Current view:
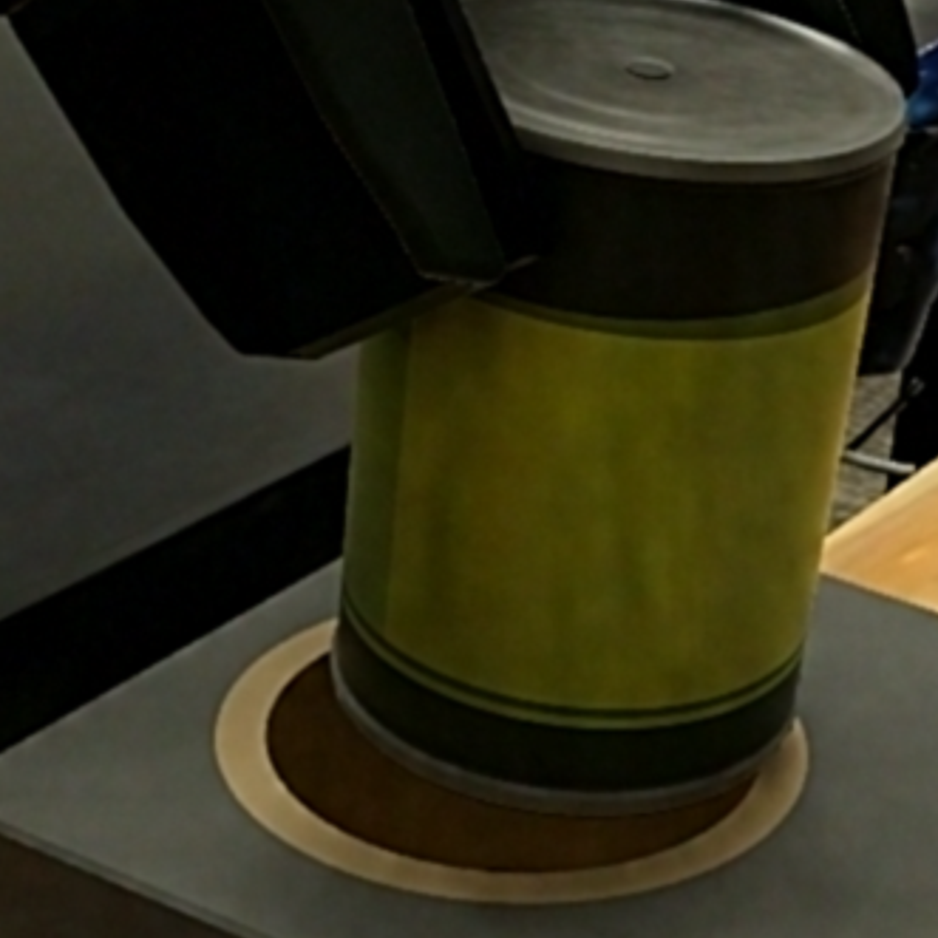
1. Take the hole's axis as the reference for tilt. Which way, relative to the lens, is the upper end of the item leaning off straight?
Toward the lens
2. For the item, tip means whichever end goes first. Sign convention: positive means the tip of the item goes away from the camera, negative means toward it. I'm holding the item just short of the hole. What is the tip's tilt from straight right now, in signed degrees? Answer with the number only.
3
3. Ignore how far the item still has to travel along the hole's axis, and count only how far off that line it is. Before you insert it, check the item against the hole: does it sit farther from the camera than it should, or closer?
Farther
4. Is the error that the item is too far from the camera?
Yes
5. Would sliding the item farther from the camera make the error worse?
Yes
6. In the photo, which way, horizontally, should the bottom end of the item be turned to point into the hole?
Right
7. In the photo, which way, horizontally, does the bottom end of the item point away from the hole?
Left
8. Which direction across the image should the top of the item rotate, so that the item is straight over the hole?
Left
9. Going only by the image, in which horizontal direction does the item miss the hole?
Rightward
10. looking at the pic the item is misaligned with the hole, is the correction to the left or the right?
to the left
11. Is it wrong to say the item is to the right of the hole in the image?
No
